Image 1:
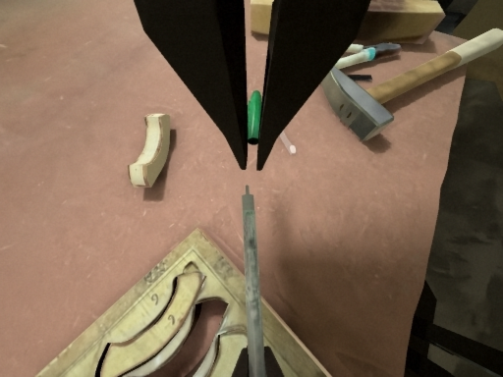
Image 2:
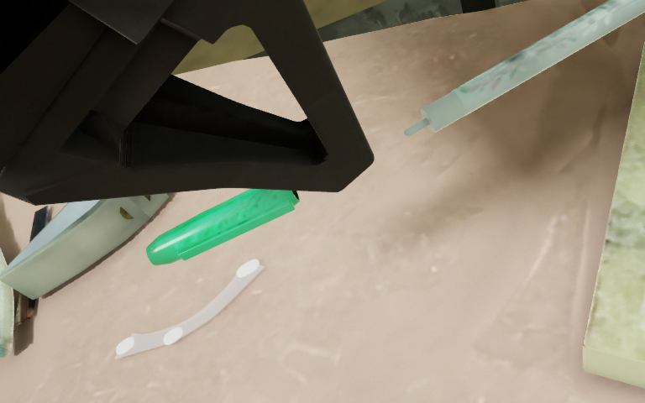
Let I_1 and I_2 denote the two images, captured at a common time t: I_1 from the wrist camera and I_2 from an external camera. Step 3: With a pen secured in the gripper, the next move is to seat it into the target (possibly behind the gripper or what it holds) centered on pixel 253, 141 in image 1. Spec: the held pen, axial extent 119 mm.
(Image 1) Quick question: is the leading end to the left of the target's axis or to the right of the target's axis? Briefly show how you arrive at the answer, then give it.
Leading end at (247, 184), target at (253, 141)
Gap along the axis ≈ 33.8 mm
Pushed straight in, it lands at (250, 139)
Its miss has a component of 3.1 px to the left
Scale that way ≈ 1.43 px/mm
Offset = 3.1 / 1.43 = 2.2 mm
Answer: Left

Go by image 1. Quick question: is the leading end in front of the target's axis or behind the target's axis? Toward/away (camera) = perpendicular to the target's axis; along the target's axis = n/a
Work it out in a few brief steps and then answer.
Image 1: leading end at (247, 184), target at (253, 141)
Image 2: leading end at (404, 134), target at (292, 187)
Let g be the gap along the axis, d the offset away from image 1's camera, and s the offset to the right in image 1
s ≈ -2.1 mm
In image 1 it looks 26.2 mm out along the axis: 0.8 g + 0.6 d + 0.01 s = 26.2
In image 2 it looks 0.2 mm across the axis (down is positive): 0.76 d - 0.65 s = 0.2
Solving: g = 33.9 mm, d = -1.5 mm
Answer: In front

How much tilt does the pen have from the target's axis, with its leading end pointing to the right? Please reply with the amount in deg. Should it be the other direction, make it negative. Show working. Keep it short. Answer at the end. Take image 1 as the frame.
Leading end at (247, 184)
50 mm back along its center line: (251, 274)
If it were straight, that would be at (240, 275)
The difference has a component of 11.4 px to the right
At about 1.94 px/mm, that's 11.4 / 1.94 = 5.9 mm
Its tail end leans asin(5.9 / 50) = 7° that way, so its leading end points to the left
Answer: -7

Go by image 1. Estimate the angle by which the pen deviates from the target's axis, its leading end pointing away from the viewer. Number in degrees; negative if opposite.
0
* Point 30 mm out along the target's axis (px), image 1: (250, 180)
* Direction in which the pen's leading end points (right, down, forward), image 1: [-0.06, -0.94, 0.34]
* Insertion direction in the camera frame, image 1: [0.06, -0.93, 0.35]
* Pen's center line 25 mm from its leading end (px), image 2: (486, 87)
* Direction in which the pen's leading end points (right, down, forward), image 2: [-0.87, 0.50, 0.02]
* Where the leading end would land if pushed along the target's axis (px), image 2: (291, 189)
